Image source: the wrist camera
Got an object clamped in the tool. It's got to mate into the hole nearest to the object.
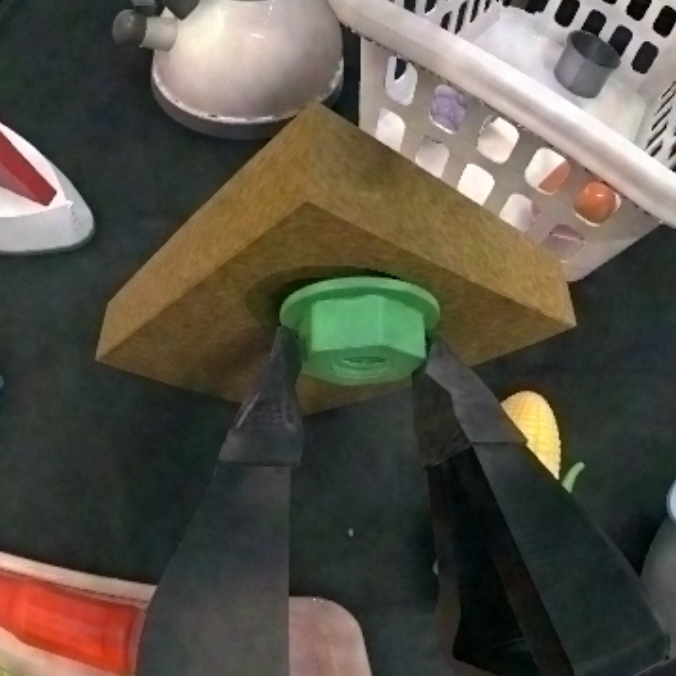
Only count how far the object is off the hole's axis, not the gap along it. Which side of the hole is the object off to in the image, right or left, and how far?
Right, 5.4 mm
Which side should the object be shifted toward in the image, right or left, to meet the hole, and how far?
Left, 5.4 mm
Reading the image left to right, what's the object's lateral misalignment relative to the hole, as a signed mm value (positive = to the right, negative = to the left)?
+5.4 mm
